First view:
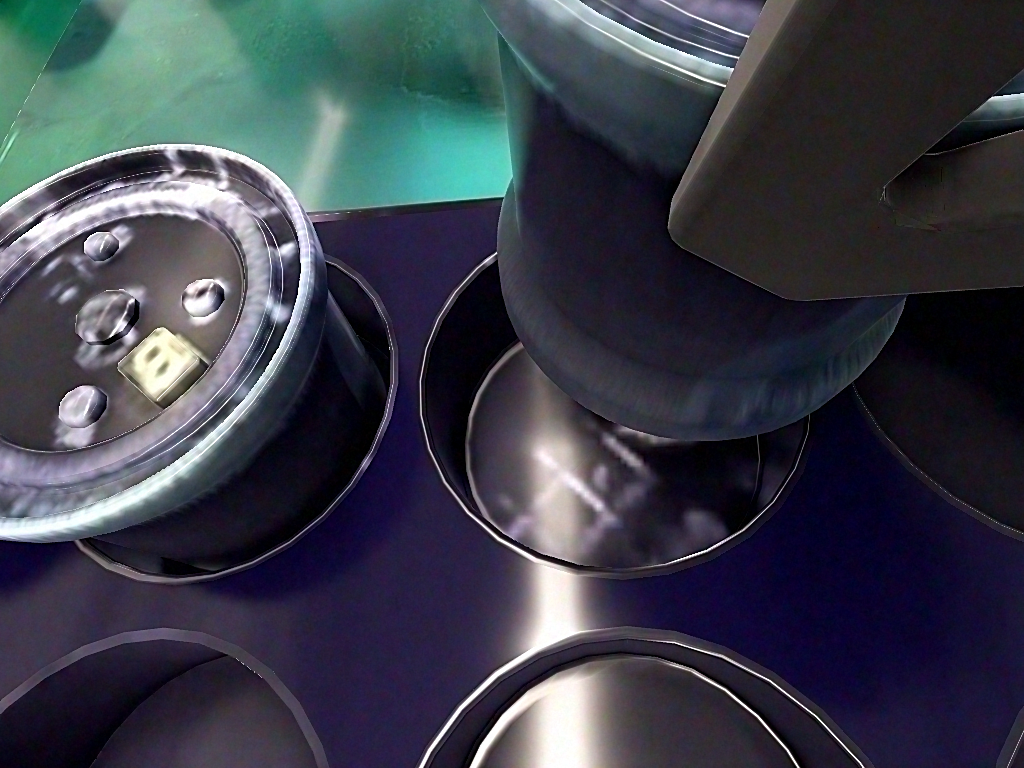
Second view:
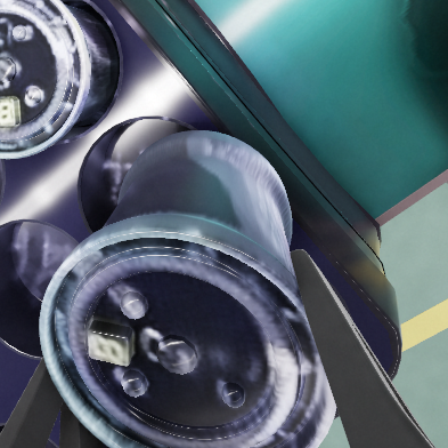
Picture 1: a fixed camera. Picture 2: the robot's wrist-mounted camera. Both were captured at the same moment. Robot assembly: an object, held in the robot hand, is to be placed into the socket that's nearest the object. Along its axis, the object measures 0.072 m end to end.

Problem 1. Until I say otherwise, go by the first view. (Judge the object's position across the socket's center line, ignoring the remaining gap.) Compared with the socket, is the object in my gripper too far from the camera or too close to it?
It's too far from the camera.
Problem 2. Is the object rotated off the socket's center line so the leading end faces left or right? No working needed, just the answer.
Left
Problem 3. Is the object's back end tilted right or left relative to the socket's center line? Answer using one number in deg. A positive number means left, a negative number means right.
-4.9
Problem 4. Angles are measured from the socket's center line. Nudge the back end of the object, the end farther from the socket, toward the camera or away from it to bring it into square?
Away from it
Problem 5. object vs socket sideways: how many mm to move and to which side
12 mm, left
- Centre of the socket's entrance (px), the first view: [606, 372]
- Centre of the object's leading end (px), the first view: [684, 266]
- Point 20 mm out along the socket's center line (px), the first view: [608, 315]
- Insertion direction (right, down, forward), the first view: [0.12, 0.45, 0.88]
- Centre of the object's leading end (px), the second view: [202, 206]
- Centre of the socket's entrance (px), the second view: [152, 195]
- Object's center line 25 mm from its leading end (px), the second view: [196, 242]
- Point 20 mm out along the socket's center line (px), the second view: [141, 214]
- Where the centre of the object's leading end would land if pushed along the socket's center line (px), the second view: [203, 199]
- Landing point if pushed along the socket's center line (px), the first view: [680, 289]
